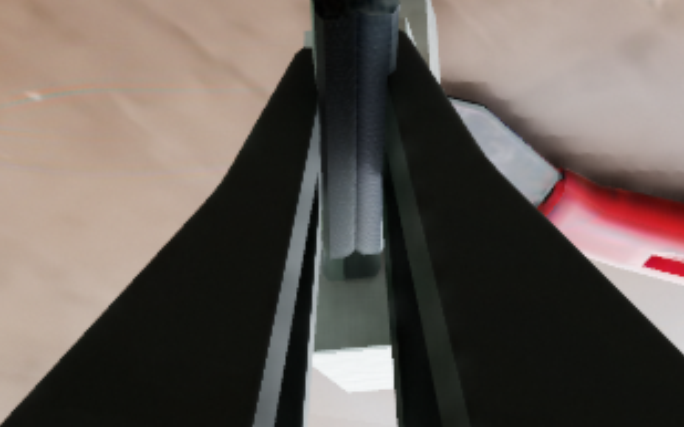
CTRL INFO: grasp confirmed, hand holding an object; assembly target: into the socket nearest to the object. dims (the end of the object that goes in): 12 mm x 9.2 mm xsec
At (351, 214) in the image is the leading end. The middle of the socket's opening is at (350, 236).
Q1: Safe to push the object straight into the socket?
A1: No. Tilt the object's back end 11.7 degrees left and 7.5 degrees down in the image, pivoting on its leading end. Turn it 5.3 degrees clockwise, as seen from its back end. Move the object 4.3 mm left and 2.5 mm up in the image. Then slide it straight in.
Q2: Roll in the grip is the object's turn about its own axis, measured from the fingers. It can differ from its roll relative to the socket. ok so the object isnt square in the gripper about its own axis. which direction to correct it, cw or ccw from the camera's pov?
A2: cw
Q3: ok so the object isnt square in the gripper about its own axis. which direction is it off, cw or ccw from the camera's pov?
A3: ccw
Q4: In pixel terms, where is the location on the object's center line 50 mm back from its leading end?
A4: (353, 19)
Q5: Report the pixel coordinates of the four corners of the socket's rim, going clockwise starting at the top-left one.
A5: (322, 199), (377, 193), (381, 276), (322, 282)
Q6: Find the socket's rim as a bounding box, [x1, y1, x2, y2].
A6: [322, 193, 381, 282]
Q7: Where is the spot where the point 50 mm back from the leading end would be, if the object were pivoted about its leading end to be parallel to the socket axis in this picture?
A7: (259, 76)
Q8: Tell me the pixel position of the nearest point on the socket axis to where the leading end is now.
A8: (324, 199)
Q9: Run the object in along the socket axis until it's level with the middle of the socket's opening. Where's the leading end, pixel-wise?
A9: (375, 251)
